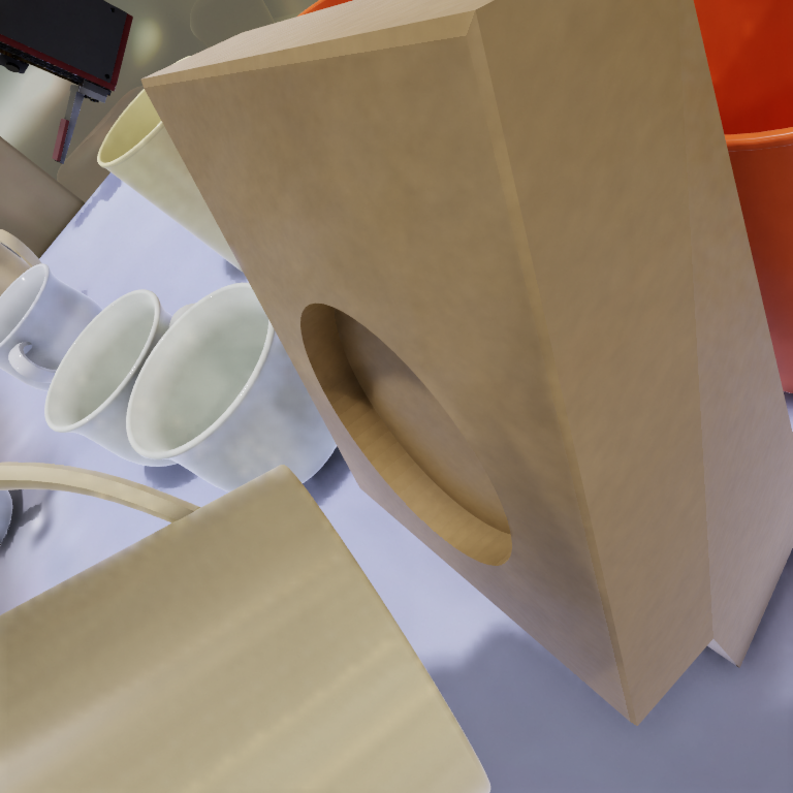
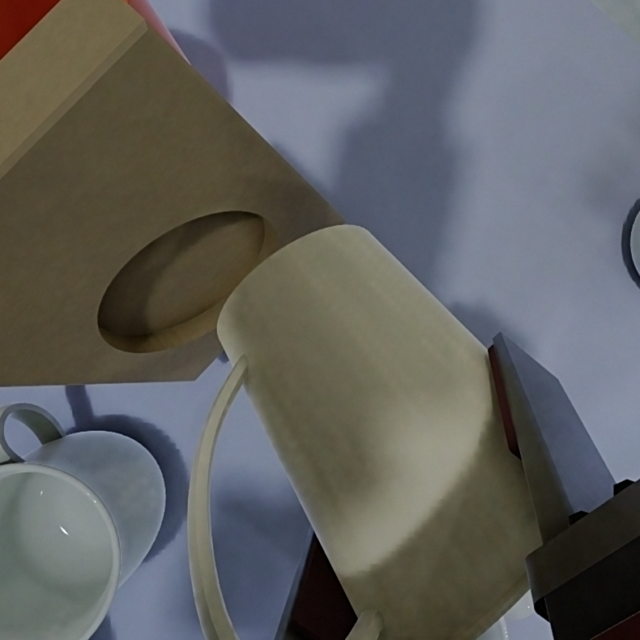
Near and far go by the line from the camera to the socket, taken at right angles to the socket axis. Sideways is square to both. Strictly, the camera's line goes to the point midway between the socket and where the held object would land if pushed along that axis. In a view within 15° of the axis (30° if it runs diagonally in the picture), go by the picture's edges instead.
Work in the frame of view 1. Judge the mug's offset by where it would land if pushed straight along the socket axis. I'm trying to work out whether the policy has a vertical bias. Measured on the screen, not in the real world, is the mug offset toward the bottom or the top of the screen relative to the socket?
Bottom
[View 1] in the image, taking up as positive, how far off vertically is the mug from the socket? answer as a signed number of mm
-25.3 mm
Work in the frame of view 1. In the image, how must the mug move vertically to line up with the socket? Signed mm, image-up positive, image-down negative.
+25.3 mm
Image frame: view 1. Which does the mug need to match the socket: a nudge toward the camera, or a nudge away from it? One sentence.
It needs a nudge away from the camera.
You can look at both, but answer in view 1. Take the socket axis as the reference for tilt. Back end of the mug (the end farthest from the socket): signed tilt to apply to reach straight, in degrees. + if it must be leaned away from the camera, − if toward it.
-3°
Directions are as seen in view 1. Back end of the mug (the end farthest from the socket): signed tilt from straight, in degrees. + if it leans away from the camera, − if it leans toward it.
3°
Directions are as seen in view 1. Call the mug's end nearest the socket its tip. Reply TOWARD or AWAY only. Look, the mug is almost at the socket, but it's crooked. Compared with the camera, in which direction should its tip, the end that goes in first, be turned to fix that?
AWAY
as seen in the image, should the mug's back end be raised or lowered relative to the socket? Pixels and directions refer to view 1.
it should be lowered.
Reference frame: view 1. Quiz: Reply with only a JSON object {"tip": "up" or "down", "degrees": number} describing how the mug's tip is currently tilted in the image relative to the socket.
{"tip": "down", "degrees": 5}
